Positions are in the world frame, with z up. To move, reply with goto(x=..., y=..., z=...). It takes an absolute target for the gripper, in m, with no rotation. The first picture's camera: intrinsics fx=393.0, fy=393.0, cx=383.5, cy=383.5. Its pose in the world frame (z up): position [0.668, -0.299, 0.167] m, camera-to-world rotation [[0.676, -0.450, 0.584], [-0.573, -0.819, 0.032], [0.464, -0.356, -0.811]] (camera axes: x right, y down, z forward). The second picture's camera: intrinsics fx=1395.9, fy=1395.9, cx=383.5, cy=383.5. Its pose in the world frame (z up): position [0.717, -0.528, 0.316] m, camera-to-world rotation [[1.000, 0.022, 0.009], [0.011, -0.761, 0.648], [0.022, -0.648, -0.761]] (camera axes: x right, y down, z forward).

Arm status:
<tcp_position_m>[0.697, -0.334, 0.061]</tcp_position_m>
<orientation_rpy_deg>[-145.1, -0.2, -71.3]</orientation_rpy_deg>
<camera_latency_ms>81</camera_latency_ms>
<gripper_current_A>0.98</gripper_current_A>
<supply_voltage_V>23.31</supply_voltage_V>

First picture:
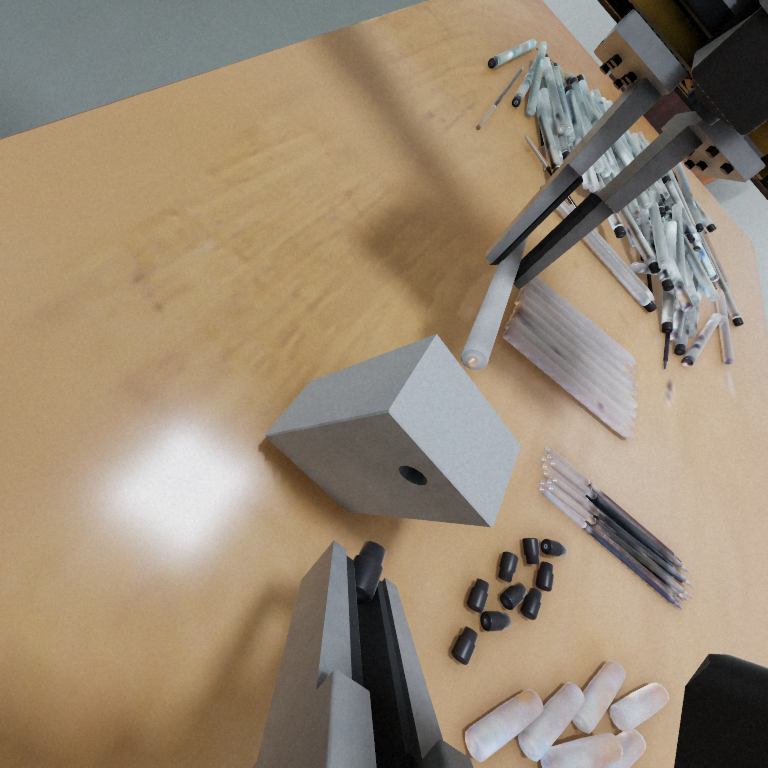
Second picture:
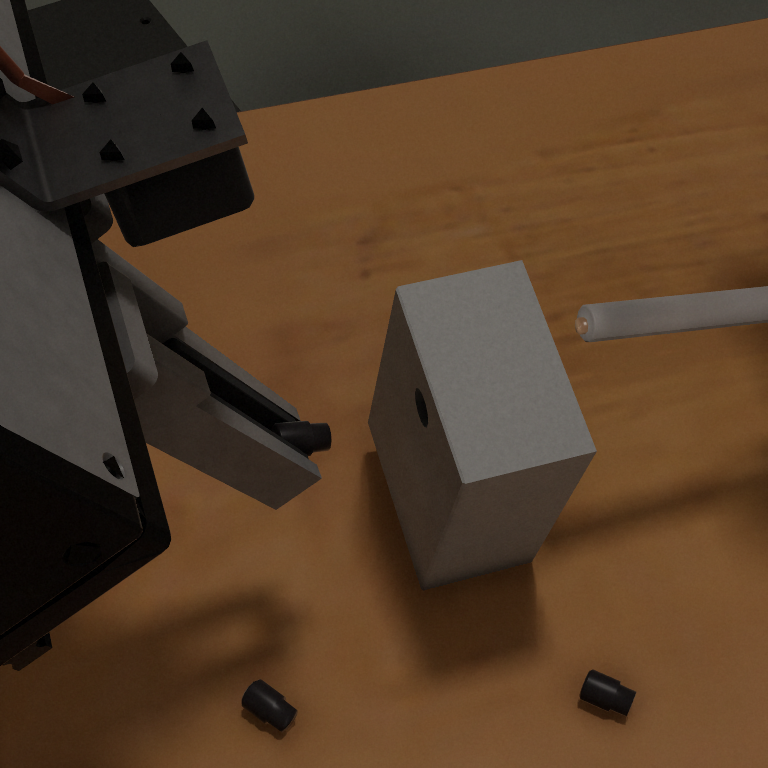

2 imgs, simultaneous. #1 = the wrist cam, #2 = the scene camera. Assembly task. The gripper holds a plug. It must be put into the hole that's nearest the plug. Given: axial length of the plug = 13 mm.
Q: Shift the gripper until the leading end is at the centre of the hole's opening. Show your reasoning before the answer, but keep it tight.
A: Now at [0.697, -0.334, 0.061]
Move by [0.022, 0.008, 0.002]
x: 0.697 + 0.022 = 0.719
y: -0.334 + 0.008 = -0.326
z: 0.061 + 0.002 = 0.063
So: goto(x=0.719, y=-0.326, z=0.063)
